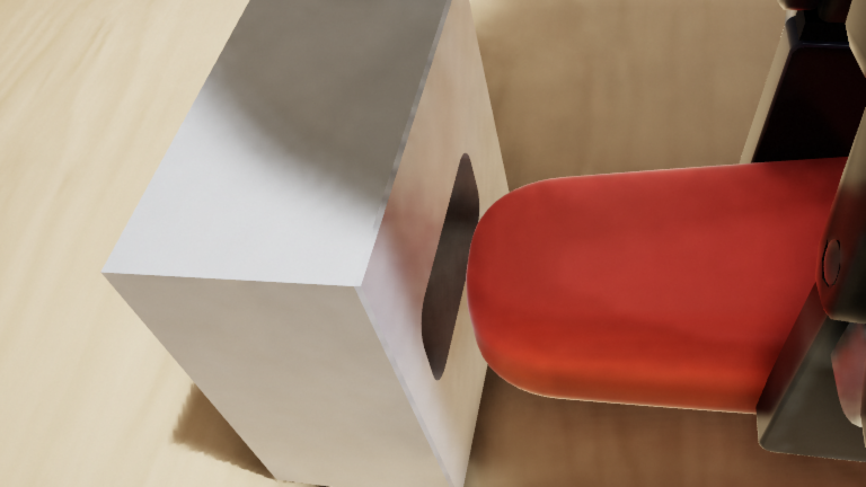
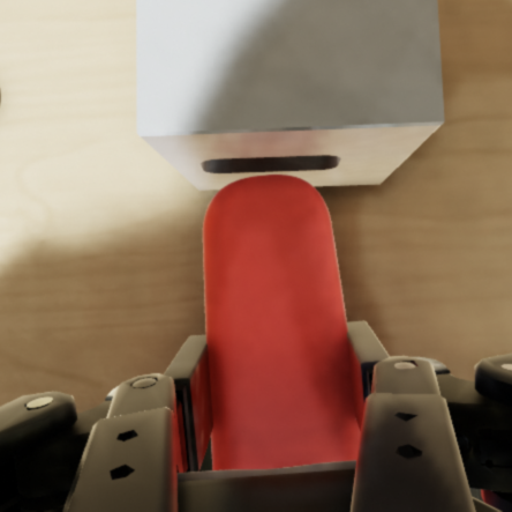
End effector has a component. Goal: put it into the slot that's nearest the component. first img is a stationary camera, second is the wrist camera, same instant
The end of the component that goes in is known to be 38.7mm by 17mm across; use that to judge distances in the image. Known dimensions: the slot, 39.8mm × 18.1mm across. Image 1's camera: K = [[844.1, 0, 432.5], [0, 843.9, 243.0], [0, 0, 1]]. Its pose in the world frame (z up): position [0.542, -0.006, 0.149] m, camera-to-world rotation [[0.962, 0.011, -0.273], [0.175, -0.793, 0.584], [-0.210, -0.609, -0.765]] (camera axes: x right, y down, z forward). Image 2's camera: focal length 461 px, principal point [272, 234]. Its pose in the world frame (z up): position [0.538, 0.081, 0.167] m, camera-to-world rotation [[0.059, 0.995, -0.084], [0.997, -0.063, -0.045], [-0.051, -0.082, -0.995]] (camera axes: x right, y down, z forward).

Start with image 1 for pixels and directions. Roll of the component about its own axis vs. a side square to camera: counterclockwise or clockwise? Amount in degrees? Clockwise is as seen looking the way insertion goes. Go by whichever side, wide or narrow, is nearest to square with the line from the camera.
Clockwise, 35 deg
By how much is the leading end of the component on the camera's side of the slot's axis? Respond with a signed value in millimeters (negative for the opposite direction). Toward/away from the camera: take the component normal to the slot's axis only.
-0.5
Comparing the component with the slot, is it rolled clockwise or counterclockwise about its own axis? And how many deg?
Counterclockwise, 1 deg
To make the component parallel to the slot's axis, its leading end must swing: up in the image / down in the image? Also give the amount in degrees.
Up, 3 deg
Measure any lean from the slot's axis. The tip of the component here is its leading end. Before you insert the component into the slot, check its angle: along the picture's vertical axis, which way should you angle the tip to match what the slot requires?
Up
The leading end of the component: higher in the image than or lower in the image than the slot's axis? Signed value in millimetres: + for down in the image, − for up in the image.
3.3
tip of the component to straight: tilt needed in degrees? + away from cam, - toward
+2°
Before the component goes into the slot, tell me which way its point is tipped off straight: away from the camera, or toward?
Toward
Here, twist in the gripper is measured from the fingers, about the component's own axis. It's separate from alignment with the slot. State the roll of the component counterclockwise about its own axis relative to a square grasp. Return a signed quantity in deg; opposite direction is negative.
1
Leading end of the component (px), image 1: [472, 281]
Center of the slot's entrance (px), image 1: [453, 261]
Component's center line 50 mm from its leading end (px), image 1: [791, 280]
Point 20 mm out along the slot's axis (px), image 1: [571, 266]
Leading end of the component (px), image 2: [262, 178]
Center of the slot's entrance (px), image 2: [269, 165]
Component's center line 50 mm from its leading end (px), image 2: [278, 352]
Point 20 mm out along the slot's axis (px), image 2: [271, 234]
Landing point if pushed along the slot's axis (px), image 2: [262, 167]
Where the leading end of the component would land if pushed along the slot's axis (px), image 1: [452, 280]
